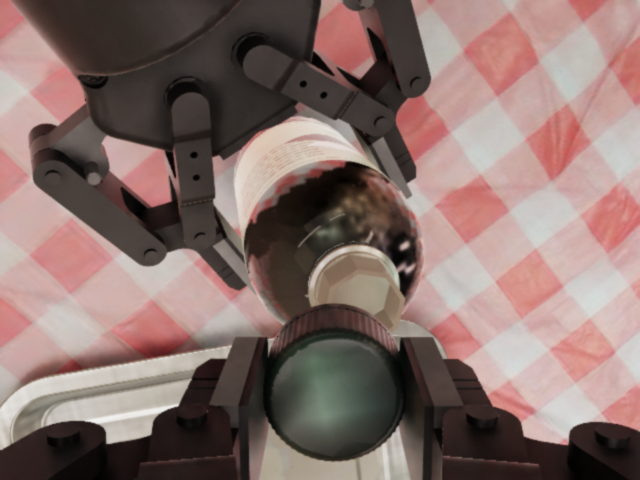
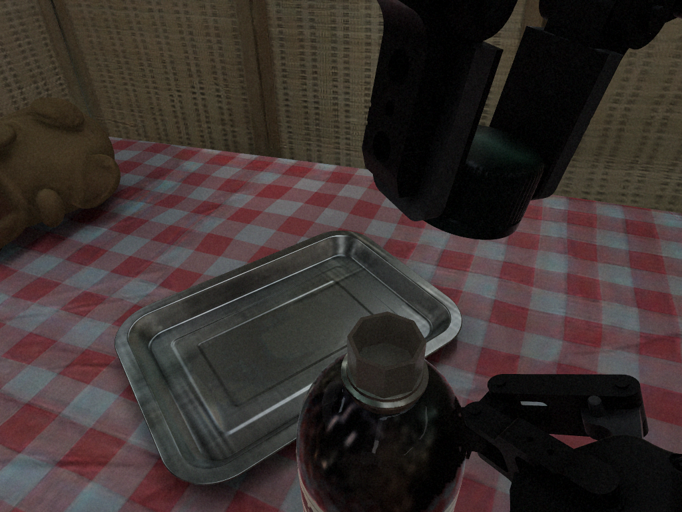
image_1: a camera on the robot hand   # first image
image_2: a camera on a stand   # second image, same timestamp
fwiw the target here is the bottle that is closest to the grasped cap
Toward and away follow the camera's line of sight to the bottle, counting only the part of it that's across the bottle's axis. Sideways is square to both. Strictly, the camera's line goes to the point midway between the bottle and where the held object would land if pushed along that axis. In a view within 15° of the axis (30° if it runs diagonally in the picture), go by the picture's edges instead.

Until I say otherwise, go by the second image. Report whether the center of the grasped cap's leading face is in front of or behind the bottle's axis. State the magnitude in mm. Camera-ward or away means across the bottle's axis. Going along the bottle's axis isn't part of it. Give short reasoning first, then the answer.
The second image: leading end at (460, 206), bottle at (386, 338)
The first image: leading end at (334, 365), bottle at (364, 308)
Let g be the gap along the axis, d the offset away from the second image's camera, and s the offset to the right in the second image
s ≈ 16.5 mm
In the second image it looks 34.6 mm out along the axis: 0.68 g + 0.73 d - 0.06 s = 34.6
In the first image it looks -12.2 mm across the axis (right is positive): -0.92 d - 0.39 s = -12.2
Solving: g = 45.6 mm, d = 6.3 mm
Answer: Behind, 6.3 mm
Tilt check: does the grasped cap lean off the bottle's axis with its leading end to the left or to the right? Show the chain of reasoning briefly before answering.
Leading end at (460, 206)
10 mm back along its center line: (473, 171)
If it were straight, that would be at (465, 171)
The difference has a component of 7.2 px to the right
At about 4.23 px/mm, that's 7.2 / 4.23 = 1.7 mm
Its back end leans asin(1.7 / 10) = 10° that way, so its leading end points to the left
Answer: Left
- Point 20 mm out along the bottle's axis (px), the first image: (380, 337)
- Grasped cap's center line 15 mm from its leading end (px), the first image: (334, 394)
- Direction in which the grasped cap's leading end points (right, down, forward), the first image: [0.01, -0.22, 0.98]
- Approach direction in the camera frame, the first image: [-0.15, -0.29, 0.94]
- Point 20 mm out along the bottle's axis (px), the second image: (389, 290)
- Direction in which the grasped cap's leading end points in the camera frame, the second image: [-0.15, 0.79, 0.59]
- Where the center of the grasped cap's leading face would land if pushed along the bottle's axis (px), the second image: (440, 331)
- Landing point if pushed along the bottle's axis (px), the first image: (307, 292)
